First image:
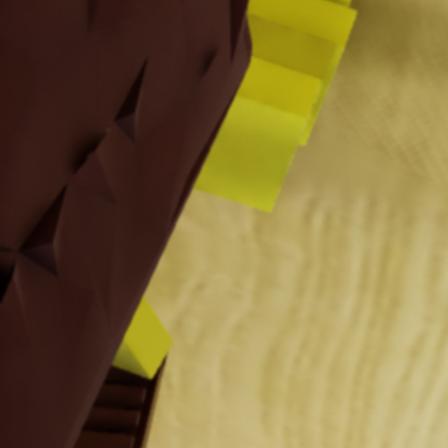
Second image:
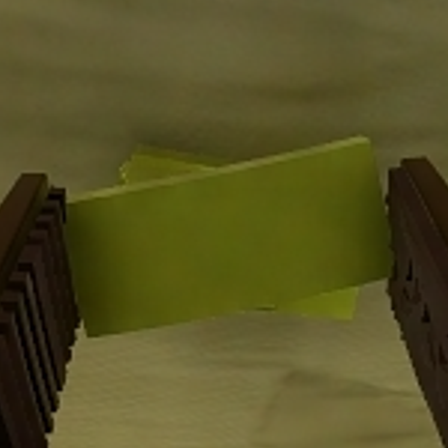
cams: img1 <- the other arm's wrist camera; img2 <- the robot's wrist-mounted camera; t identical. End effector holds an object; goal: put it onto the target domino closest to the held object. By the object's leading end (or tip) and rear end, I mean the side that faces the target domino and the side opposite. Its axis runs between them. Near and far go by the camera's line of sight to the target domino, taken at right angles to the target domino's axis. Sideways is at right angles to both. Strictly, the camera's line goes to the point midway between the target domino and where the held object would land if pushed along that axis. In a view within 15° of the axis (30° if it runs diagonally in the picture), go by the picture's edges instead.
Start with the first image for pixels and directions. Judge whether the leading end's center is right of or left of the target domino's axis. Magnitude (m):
Left, 0.0148 m
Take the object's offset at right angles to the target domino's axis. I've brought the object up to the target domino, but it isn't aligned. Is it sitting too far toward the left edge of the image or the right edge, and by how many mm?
The left edge, 14.8 mm
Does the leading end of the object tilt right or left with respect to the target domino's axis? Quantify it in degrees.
Right, 9°
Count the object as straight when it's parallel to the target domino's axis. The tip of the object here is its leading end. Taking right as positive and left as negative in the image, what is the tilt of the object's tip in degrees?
9°
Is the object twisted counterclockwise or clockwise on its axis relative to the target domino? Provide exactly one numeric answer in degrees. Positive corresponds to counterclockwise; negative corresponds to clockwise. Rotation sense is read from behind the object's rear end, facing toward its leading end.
21
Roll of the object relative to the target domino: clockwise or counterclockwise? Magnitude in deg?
Counterclockwise, 21°
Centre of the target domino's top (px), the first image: x=229, y=150
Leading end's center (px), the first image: x=83, y=265
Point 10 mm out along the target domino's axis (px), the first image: x=209, y=204
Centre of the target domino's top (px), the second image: x=239, y=260
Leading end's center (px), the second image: x=226, y=234
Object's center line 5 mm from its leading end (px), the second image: x=226, y=241
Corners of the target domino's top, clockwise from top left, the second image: x=121, y=188, x=373, y=224, x=353, y=321, x=110, y=289
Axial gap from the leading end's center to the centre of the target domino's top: 0.0244 m
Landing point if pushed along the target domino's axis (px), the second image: x=229, y=181
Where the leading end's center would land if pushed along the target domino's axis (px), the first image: x=139, y=131
